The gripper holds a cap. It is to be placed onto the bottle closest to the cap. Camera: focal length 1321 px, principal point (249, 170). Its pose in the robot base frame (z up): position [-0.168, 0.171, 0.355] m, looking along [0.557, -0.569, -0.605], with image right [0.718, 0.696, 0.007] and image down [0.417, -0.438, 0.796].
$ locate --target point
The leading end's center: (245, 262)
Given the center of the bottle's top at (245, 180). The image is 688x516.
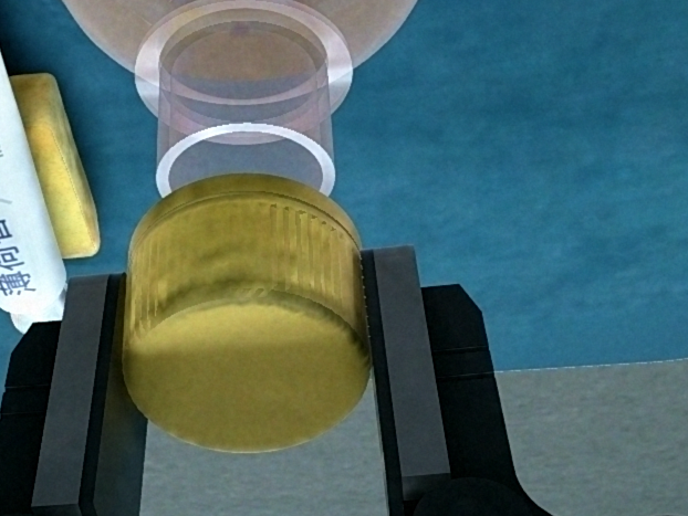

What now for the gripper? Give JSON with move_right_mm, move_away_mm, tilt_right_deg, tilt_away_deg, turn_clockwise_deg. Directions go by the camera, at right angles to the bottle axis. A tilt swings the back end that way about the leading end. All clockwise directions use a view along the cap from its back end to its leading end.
{"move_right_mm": 0.1, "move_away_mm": 4.5, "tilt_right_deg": 0, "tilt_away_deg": 13, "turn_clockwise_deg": 0}
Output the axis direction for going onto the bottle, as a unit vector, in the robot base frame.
[0.00, 0.00, -1.00]
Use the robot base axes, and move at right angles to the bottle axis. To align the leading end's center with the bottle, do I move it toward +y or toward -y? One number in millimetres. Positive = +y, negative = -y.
-3.2
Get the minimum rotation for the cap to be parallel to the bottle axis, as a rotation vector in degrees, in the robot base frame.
[9, 9, 0]
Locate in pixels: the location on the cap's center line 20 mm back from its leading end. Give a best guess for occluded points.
(247, 378)
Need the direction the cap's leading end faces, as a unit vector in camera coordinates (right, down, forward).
[-0.01, -0.64, 0.76]
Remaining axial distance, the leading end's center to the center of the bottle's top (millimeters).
16.7 mm
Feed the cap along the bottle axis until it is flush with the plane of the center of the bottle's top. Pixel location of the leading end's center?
(244, 160)
